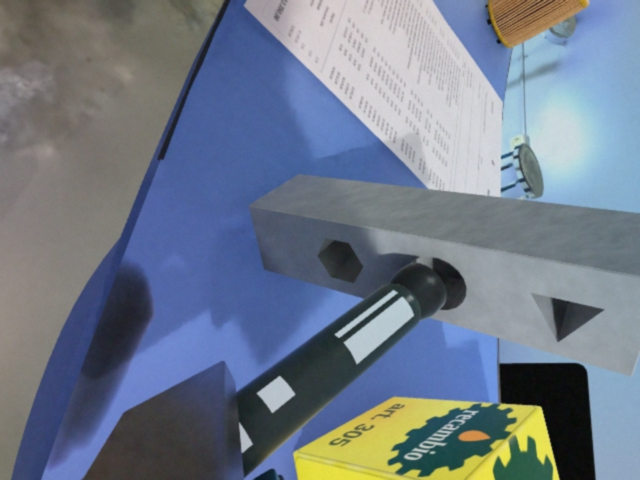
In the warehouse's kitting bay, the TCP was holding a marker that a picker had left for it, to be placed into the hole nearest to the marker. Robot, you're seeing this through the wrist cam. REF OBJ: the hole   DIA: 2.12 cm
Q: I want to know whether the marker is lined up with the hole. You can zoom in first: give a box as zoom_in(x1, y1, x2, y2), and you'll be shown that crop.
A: zoom_in(200, 150, 500, 450)
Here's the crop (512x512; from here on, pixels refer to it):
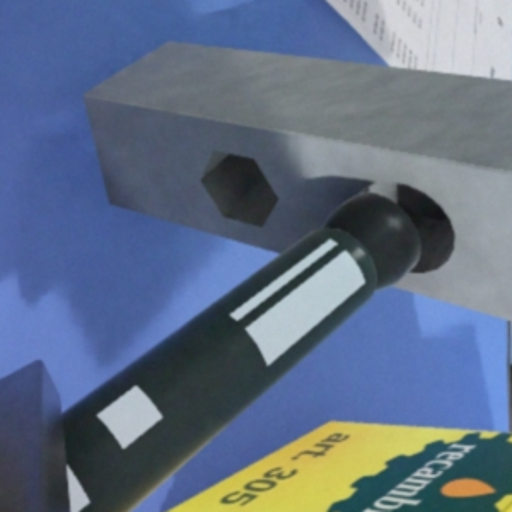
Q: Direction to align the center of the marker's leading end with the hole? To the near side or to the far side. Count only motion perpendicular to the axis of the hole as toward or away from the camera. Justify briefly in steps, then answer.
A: Leading end at [385, 229], hole at [400, 228]
Gap along the axis ≈ 3.6 mm
Pushed straight in, it lands at [392, 219]
Its miss has a component of 3.7 px to the near side
Scale that way ≈ 3.83 px/mm
Offset = 3.7 / 3.83 = 1.0 mm
Answer: far side
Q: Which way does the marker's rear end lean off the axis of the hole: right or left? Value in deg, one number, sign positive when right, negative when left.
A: -11
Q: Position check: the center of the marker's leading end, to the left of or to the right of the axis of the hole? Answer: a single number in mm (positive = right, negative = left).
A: -2.2
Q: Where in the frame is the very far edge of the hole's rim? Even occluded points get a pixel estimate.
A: [378, 260]
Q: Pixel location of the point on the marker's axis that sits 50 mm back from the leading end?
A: [201, 376]
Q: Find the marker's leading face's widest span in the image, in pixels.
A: 85 px
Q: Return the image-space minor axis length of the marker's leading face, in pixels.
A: 58 px
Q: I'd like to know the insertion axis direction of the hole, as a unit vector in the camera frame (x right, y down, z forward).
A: [0.56, -0.47, 0.68]
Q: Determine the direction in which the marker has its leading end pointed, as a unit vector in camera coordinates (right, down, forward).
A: [0.71, -0.39, 0.58]
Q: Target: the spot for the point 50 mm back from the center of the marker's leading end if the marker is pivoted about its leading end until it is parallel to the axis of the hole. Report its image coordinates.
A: [255, 415]
